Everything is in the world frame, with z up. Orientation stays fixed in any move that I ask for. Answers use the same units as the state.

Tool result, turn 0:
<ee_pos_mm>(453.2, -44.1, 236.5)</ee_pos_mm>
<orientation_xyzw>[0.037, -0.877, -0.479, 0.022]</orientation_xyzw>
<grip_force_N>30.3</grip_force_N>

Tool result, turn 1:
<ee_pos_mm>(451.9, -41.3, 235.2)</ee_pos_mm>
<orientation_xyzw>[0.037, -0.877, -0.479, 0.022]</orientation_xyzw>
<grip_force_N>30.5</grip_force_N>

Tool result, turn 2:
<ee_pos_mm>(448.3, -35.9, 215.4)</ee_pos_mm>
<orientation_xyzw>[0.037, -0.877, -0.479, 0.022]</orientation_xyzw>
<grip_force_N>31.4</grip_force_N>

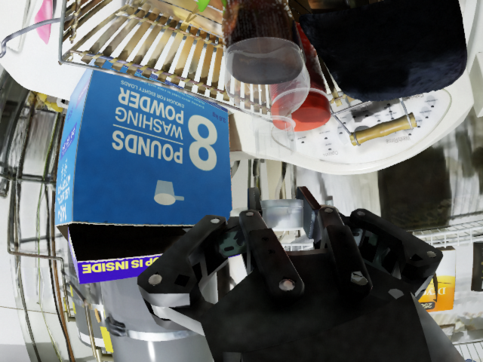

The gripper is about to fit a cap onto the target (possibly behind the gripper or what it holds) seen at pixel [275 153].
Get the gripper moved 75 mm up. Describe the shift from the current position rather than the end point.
(0.0, 0.0, 75.0)
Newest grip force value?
31.4 N
